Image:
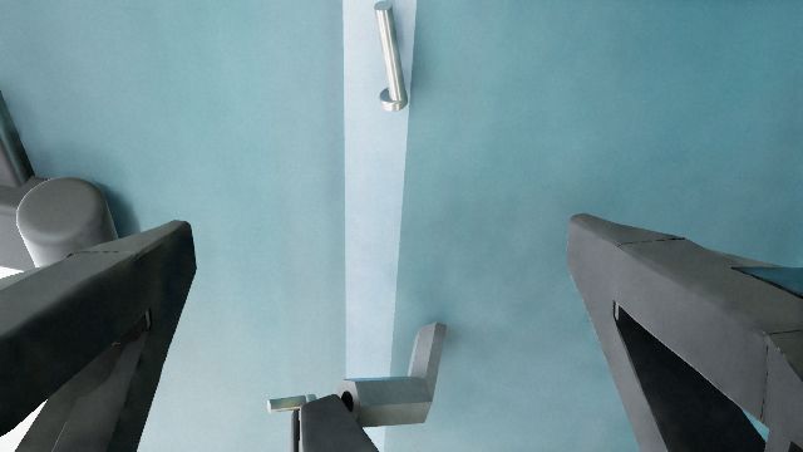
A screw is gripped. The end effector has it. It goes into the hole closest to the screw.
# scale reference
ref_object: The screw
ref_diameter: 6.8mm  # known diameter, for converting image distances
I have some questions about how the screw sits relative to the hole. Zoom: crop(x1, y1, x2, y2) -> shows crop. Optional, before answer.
crop(260, 322, 390, 452)
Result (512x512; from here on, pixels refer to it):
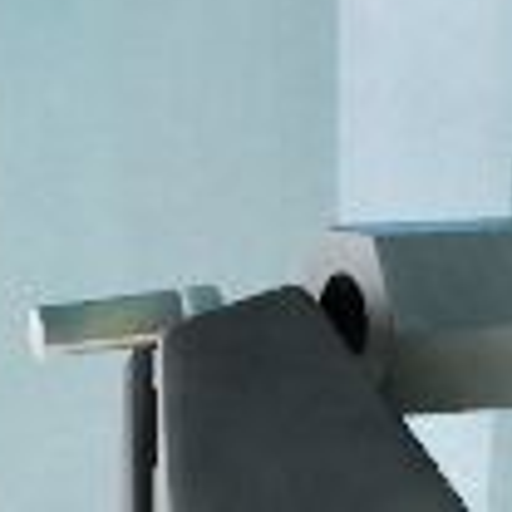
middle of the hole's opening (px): [342, 321]
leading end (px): [219, 327]
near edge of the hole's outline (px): [368, 319]
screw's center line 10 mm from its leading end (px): [92, 344]
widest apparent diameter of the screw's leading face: 89 px
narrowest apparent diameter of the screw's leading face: 23 px
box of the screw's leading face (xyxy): [206, 283, 232, 372]
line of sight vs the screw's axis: 75 degrees
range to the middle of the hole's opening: 28.5 cm
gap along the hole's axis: 10.9 mm
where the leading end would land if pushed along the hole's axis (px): [340, 320]
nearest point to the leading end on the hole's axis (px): [220, 328]
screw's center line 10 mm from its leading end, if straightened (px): [102, 334]
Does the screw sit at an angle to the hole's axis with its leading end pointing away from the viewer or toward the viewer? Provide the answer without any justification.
toward
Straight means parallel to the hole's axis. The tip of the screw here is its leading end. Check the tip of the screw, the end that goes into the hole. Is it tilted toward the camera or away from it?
Toward the camera
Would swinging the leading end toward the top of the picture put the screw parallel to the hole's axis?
no
